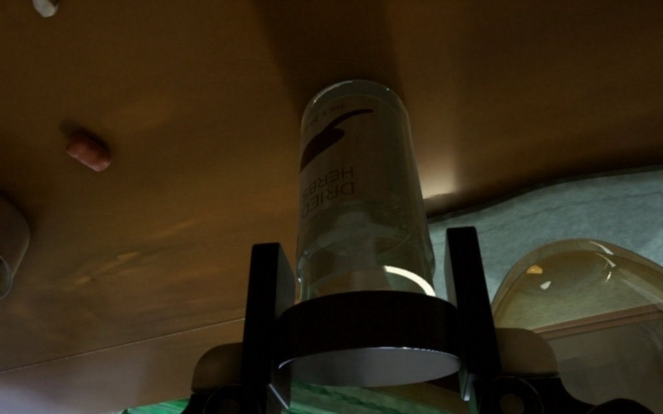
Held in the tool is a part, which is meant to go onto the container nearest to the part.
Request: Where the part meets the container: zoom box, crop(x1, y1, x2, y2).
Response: crop(210, 90, 510, 390)
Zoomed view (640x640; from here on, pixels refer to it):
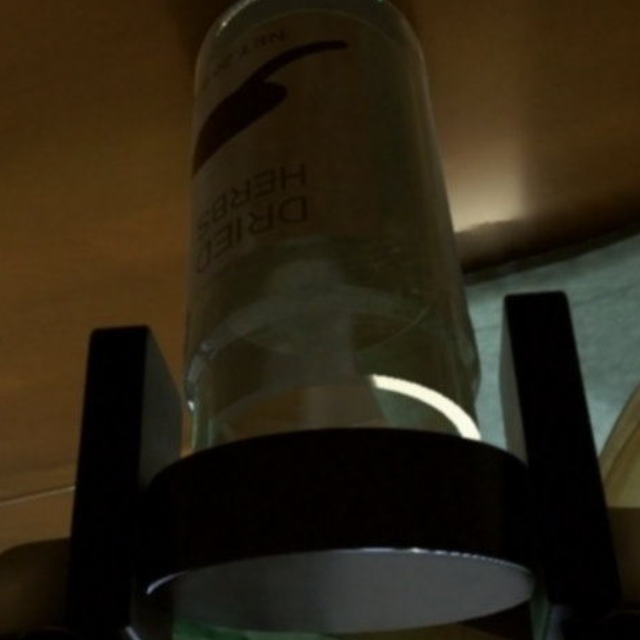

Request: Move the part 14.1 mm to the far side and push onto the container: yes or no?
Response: No. Tilt the part's rear end 16 degrees to the near side, pivoting on its leading end. Then make that move, and slide it straight on.
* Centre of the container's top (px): [336, 463]
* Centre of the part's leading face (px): [337, 491]
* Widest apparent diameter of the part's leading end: 383 px
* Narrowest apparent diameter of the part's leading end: 114 px
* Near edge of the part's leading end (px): [331, 426]
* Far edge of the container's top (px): [341, 538]
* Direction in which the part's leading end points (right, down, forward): [-0.02, -0.88, 0.48]
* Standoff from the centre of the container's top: 13.1 mm
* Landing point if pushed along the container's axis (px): [330, 399]
